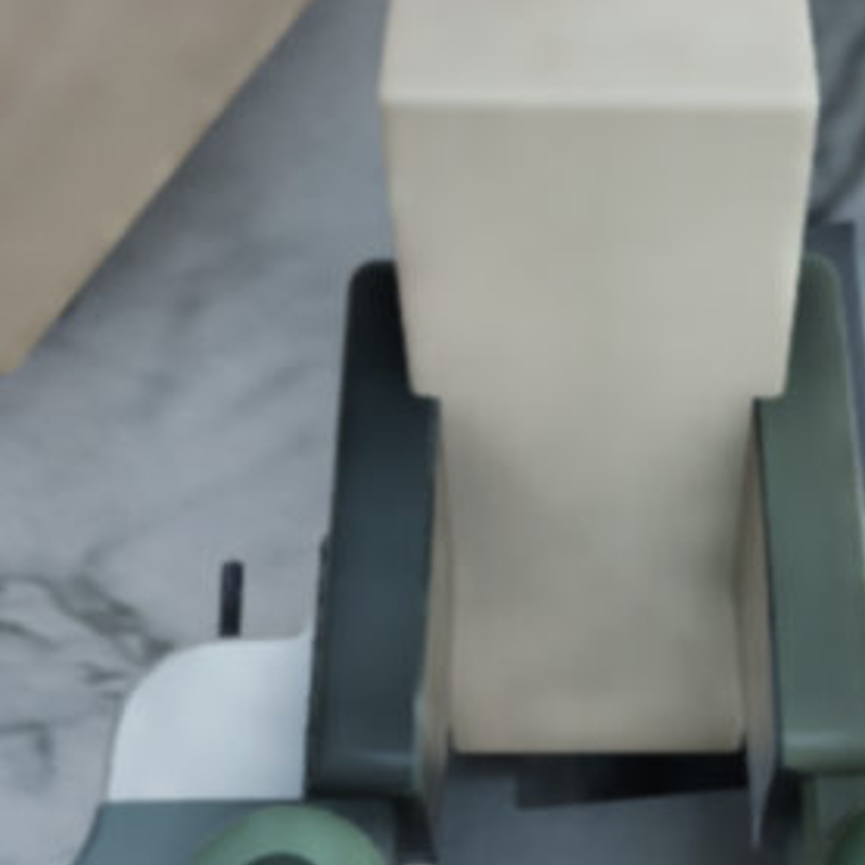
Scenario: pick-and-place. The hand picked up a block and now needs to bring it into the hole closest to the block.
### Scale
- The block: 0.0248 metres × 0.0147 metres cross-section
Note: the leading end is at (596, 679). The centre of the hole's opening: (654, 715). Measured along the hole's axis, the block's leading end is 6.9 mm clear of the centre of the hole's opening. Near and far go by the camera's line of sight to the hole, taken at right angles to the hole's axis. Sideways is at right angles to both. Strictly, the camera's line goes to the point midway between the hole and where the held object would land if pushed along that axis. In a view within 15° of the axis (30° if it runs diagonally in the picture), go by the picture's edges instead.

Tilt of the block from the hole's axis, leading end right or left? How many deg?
13° left
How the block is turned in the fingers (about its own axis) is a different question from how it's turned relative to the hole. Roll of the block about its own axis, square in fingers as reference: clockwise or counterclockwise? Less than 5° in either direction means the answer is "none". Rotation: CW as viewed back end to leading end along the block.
none
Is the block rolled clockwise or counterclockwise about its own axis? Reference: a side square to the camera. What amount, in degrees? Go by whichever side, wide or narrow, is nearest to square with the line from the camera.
0°
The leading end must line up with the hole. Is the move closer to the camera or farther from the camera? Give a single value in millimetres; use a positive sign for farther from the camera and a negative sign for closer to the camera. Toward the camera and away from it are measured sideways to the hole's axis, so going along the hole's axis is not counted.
-1.8
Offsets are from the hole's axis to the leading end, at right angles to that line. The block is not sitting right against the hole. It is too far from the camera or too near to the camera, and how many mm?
Too far from the camera, by 1.8 mm.
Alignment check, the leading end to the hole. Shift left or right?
Right
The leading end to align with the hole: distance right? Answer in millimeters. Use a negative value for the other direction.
3.2
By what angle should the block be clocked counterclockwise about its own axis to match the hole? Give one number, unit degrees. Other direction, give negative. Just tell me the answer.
-1
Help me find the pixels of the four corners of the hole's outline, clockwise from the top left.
(522, 653), (790, 623), (799, 782), (514, 810)
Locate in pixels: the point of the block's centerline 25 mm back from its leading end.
(597, 515)
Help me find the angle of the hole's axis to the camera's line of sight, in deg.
30
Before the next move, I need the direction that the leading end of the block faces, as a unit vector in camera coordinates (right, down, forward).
[-0.02, 0.70, 0.72]
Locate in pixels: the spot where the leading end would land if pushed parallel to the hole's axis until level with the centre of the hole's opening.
(615, 715)
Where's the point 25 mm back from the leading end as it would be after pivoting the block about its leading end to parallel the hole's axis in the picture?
(520, 526)
